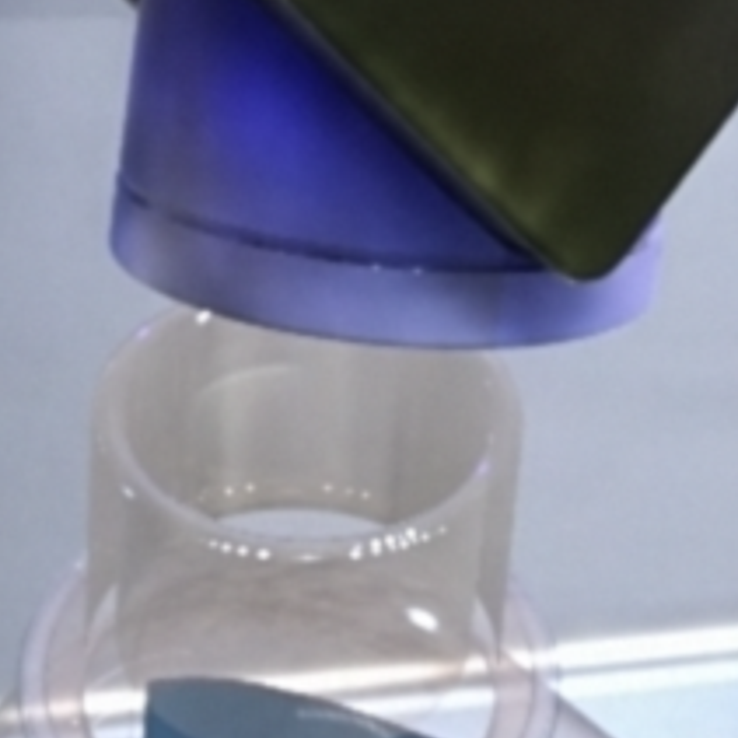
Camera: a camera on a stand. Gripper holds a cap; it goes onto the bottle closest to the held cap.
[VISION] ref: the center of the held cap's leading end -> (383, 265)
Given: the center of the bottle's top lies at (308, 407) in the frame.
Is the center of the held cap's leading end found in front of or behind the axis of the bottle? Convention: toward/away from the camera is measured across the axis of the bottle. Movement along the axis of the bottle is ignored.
In front

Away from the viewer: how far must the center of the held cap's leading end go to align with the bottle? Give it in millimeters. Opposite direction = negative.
+2.0

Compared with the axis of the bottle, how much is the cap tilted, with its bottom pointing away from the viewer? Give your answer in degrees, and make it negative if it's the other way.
-20

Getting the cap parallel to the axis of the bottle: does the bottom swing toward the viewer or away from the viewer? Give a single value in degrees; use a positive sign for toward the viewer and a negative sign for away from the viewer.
-20

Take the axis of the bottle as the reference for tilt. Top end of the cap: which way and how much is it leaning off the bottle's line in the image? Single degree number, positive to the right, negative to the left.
2°

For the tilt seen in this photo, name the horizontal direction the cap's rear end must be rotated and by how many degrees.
Left, 2°

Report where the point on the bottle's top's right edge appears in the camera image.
(523, 418)

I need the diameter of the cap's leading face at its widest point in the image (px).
549

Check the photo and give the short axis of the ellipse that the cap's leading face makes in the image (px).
148

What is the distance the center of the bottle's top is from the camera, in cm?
14.7 cm

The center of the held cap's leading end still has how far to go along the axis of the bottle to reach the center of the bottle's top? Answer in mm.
11.5 mm

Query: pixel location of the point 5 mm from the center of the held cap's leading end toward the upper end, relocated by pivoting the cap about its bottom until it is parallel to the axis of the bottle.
(389, 190)

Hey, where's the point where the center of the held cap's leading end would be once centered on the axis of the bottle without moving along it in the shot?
(319, 241)

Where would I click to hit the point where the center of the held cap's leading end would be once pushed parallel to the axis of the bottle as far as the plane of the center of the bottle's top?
(370, 432)
